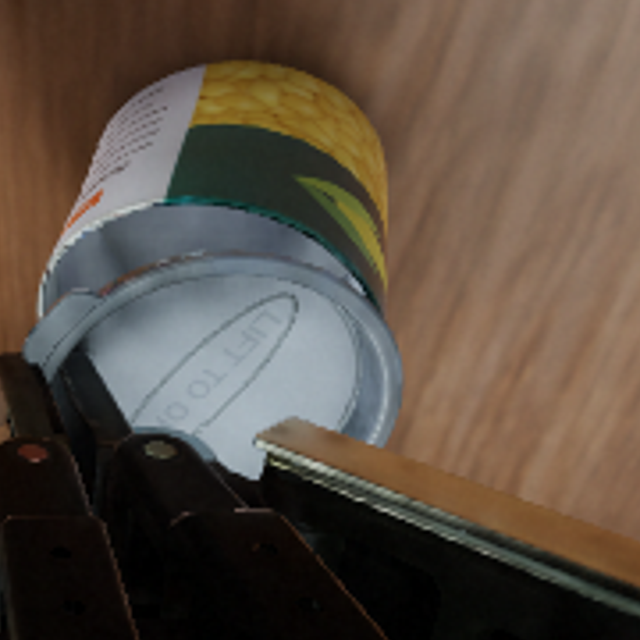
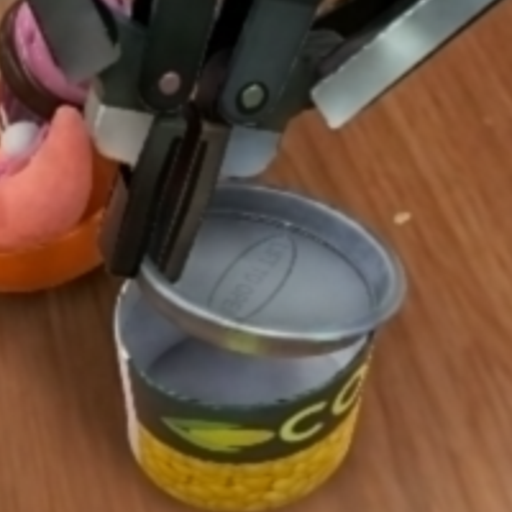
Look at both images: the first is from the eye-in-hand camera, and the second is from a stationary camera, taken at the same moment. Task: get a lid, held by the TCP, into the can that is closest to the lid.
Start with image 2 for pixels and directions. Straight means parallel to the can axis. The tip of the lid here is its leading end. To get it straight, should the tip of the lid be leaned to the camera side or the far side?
Lean it 16.9° to the far side.
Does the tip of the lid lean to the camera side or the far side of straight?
It leans to the camera side, by 16.9°.
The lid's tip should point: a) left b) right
b
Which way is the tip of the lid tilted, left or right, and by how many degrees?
Left, 16.3 degrees
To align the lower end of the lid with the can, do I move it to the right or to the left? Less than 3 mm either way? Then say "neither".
neither
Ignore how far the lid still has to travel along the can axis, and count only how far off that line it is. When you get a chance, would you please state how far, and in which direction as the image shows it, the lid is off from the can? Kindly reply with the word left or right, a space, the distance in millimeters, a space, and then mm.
right 2 mm
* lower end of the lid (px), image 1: [195, 389]
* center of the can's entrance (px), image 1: [198, 335]
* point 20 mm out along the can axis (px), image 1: [182, 406]
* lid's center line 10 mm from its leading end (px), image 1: [209, 419]
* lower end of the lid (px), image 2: [251, 284]
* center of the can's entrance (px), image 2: [241, 307]
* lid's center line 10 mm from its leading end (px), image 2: [265, 249]
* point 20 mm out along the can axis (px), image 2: [243, 254]
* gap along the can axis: 12 mm
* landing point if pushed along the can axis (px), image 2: [250, 314]
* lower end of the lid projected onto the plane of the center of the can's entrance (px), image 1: [204, 347]
